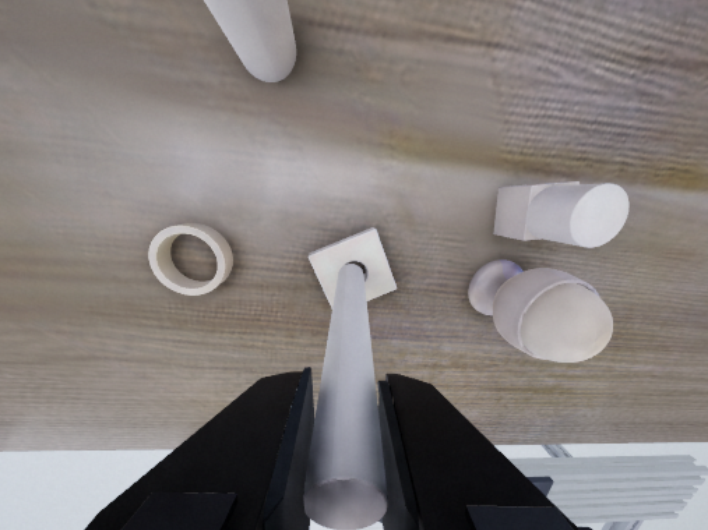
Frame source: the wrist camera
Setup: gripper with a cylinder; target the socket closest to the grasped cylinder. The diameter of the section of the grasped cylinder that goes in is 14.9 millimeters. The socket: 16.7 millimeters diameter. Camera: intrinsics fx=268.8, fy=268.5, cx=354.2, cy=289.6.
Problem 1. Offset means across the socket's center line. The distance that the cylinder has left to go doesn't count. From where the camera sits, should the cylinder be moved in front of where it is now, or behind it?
behind
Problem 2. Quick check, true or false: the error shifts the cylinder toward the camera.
True
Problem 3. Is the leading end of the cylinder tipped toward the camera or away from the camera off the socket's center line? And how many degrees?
2° toward
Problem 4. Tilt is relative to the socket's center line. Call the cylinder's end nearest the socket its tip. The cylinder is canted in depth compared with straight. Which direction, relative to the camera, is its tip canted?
Toward the camera
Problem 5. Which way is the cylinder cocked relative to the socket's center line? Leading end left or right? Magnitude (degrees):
7° right
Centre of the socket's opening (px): (354, 274)
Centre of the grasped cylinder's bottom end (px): (350, 275)
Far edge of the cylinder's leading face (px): (355, 287)
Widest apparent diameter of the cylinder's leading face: 26 px
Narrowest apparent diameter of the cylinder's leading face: 24 px
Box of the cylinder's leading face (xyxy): [338, 263, 363, 287]
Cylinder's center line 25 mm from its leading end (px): (349, 293)
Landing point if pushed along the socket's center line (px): (348, 268)
